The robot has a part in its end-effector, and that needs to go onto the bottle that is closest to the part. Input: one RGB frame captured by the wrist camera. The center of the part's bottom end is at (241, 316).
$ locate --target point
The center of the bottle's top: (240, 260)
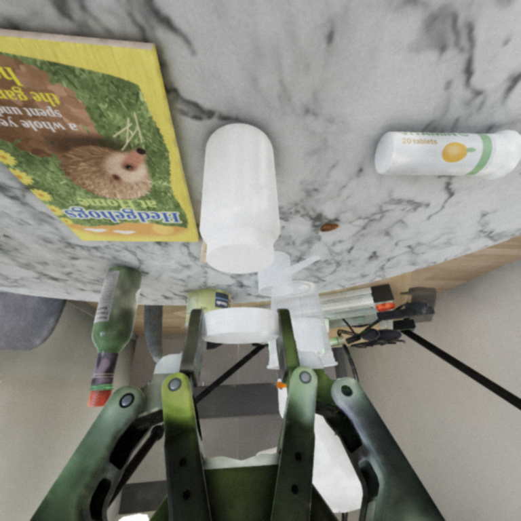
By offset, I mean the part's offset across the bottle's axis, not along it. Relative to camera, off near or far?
Far
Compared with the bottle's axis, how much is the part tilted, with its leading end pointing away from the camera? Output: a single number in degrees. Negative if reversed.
-1
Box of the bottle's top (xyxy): [206, 243, 274, 273]
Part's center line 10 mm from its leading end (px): (241, 333)
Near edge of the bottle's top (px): (240, 243)
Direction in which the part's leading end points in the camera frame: [-0.03, -0.91, 0.42]
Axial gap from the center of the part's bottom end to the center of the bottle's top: 30.5 mm
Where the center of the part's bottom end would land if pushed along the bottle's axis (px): (241, 271)
